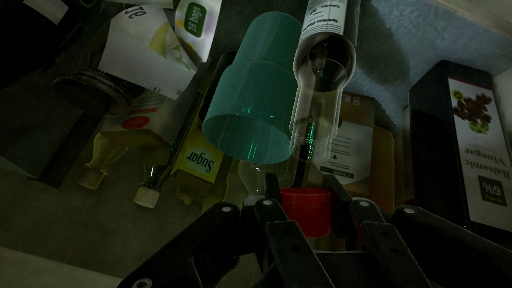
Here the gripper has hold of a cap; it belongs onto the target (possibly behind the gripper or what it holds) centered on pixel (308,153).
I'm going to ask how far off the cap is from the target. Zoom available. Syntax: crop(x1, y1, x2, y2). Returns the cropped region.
crop(230, 100, 370, 240)
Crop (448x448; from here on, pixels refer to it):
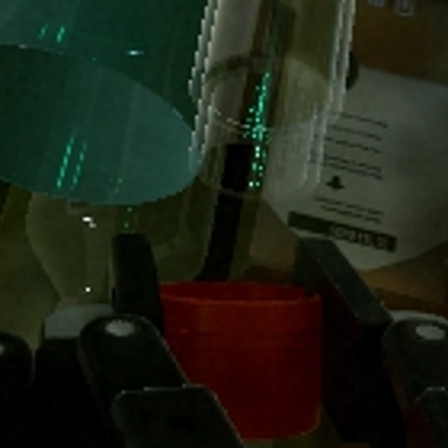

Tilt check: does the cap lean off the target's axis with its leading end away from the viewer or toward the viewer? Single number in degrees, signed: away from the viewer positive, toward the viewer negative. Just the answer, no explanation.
-27

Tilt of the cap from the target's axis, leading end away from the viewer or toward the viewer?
toward

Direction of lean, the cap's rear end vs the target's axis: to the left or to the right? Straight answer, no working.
right

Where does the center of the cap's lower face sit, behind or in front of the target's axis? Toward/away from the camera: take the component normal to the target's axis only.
in front

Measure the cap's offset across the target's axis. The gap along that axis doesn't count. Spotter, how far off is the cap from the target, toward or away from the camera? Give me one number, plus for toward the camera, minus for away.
+3 mm
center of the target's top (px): (251, 170)
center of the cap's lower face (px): (231, 291)
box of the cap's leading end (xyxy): [145, 281, 321, 303]
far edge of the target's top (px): (247, 199)
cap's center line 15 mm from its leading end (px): (231, 374)
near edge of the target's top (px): (257, 138)
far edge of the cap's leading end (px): (227, 281)
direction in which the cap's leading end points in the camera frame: [0.02, -1.00, 0.05]
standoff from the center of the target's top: 0.027 m
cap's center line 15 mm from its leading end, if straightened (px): (218, 371)
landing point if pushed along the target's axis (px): (253, 164)
